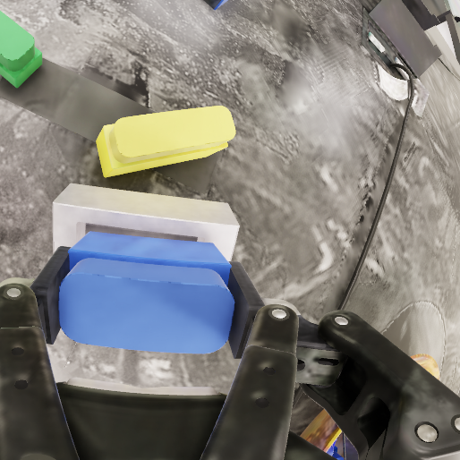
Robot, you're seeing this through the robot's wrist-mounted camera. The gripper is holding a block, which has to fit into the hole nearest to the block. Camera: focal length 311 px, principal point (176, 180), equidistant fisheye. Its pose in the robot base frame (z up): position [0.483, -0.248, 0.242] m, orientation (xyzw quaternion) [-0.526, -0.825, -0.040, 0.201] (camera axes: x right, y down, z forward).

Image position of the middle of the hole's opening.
(137, 259)
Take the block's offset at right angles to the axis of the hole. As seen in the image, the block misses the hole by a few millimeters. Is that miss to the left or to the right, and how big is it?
To the right, 6 mm
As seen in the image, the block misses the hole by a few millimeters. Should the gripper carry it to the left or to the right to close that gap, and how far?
To the left, 6 mm
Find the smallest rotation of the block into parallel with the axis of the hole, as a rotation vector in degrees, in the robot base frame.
[-4, 14, 4]
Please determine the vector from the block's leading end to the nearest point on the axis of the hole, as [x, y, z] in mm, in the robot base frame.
[1.4, -5.8, -1.6]
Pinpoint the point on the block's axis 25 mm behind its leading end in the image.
(147, 285)
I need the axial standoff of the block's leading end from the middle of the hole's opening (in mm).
7
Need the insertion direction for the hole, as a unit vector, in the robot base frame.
[-0.52, 0.11, -0.85]
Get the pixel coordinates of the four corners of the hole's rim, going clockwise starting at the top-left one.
(76, 221), (205, 237), (194, 290), (76, 276)
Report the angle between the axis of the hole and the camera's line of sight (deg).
32
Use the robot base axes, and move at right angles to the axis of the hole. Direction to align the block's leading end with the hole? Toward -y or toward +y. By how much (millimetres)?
6 mm -y
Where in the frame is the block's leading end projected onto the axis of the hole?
(136, 265)
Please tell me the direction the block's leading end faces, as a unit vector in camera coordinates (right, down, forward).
[-0.06, -0.03, 1.00]
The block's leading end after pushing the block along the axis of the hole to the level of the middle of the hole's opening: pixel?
(149, 261)
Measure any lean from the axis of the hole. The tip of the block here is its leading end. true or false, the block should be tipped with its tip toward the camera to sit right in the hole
true
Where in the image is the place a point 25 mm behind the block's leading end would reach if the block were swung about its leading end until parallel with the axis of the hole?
(146, 298)
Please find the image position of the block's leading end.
(148, 267)
